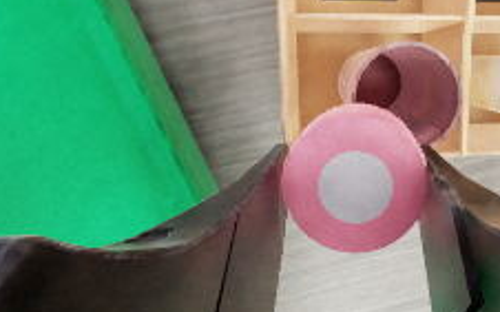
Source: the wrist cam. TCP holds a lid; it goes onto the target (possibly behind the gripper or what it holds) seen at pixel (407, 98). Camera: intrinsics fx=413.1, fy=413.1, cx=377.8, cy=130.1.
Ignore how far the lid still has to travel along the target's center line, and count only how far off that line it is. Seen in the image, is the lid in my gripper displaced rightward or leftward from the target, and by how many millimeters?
Leftward, 19 mm

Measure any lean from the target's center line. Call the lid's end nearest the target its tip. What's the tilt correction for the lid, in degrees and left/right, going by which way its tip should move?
6° left

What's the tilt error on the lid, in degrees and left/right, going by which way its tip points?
6° right

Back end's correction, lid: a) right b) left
a

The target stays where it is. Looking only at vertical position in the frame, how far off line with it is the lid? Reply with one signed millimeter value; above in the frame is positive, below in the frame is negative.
-23 mm
